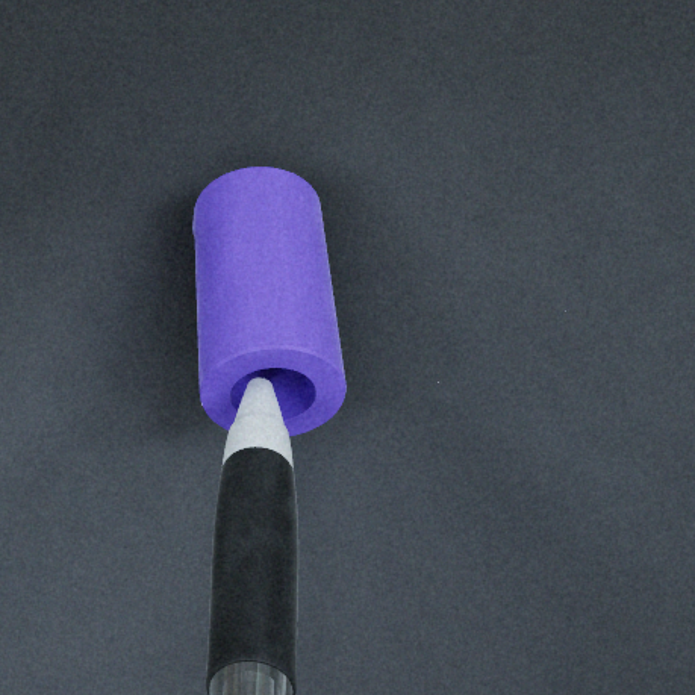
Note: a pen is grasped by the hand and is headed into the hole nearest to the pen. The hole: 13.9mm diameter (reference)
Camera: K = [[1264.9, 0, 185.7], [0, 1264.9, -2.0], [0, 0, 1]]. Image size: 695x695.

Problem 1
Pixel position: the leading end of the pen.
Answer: (260, 386)
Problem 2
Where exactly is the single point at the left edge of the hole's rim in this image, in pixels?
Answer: (230, 398)
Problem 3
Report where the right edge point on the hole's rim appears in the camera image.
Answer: (316, 392)
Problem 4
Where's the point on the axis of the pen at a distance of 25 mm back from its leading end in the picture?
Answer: (256, 508)
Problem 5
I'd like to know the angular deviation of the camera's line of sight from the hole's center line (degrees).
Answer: 54
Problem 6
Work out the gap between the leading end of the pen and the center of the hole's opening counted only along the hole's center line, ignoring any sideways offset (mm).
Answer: 1.3
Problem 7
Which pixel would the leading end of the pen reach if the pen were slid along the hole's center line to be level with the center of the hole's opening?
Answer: (259, 379)
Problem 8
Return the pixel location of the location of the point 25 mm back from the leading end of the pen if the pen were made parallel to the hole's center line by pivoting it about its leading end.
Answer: (271, 533)
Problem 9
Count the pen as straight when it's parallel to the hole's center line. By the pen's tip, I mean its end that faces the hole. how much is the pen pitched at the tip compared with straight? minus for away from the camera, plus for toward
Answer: -12°
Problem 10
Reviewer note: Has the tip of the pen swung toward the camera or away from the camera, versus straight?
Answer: The tip has swung 12° away from the camera.
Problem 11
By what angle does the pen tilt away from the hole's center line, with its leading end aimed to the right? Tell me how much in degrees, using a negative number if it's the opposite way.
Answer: 4
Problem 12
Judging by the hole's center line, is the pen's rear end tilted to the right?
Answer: No
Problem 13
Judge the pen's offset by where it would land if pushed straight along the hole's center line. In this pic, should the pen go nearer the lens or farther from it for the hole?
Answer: Farther
